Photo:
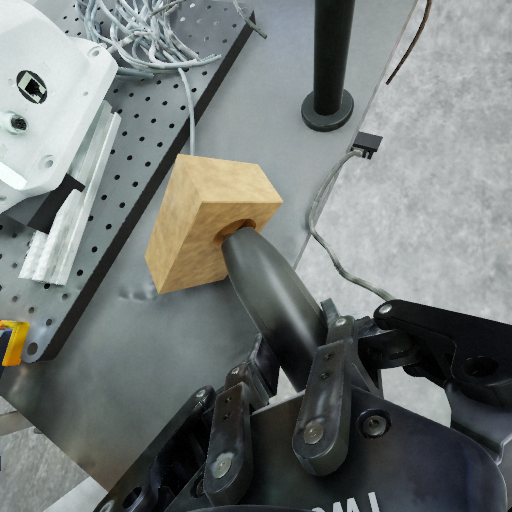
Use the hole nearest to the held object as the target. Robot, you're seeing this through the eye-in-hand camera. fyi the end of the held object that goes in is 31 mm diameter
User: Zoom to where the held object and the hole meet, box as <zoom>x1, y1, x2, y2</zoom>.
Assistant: <zoom>150, 140, 370, 360</zoom>
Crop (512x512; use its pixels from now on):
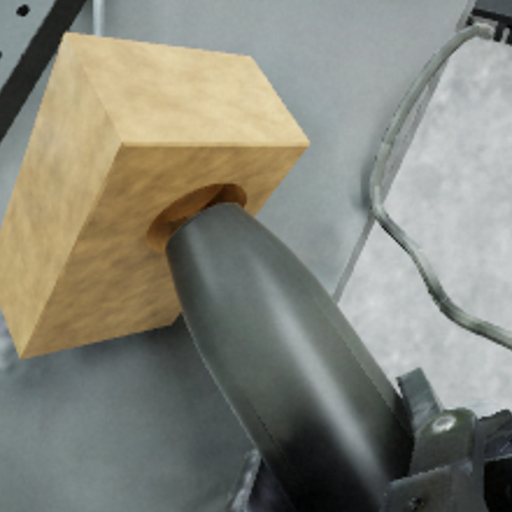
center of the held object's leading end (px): (200, 226)
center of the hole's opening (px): (197, 220)
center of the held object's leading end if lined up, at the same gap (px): (201, 227)
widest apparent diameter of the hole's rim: 111 px
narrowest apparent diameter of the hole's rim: 52 px
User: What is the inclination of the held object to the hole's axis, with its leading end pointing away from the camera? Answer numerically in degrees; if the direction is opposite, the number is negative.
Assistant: -8.9
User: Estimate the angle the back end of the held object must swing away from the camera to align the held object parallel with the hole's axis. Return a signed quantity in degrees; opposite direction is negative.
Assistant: -8.9
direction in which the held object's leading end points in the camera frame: [-0.54, -0.82, 0.21]
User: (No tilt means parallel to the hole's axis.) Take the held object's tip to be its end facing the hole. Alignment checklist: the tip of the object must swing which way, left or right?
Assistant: right
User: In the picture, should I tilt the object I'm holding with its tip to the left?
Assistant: No
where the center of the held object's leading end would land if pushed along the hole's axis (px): (196, 219)
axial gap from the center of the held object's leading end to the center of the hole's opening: 2.5 mm
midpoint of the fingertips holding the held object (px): (347, 442)
